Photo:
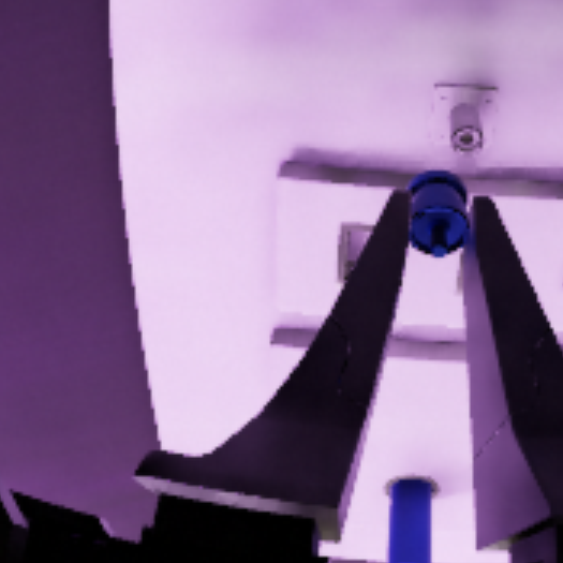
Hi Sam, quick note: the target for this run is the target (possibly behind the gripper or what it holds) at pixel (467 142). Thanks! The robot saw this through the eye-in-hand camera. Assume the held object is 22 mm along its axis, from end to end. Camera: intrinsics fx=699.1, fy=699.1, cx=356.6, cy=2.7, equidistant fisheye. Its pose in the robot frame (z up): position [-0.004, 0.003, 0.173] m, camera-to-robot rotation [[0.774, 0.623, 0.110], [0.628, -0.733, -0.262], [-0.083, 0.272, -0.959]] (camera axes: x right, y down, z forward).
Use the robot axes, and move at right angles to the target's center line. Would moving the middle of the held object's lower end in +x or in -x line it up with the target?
+x
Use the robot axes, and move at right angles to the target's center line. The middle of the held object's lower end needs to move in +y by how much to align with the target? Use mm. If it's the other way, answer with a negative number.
8.3
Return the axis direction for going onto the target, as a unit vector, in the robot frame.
[0.00, 0.00, -1.00]
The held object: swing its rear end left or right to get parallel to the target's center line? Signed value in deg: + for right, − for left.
-0.9
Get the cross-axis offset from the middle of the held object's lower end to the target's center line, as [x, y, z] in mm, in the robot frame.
[3.7, 8.3, 0.0]
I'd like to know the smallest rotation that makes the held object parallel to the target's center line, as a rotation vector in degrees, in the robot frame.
[0, -1, 0]
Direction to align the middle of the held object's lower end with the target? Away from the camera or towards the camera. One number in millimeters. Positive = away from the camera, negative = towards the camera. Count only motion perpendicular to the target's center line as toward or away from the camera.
-3.0
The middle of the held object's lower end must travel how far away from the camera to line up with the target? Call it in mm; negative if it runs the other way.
-3.0
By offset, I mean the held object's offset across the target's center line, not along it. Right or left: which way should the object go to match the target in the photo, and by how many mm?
Right, 8.6 mm
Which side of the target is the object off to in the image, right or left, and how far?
Left, 8.6 mm
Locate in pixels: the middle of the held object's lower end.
(436, 195)
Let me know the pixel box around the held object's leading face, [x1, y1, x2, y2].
[404, 168, 467, 220]
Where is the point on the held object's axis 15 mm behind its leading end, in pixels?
(438, 232)
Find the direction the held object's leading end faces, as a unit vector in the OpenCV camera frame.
[0.07, -0.28, 0.96]
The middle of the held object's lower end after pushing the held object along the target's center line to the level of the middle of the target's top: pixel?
(434, 155)
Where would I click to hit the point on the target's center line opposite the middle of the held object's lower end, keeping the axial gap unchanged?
(472, 180)
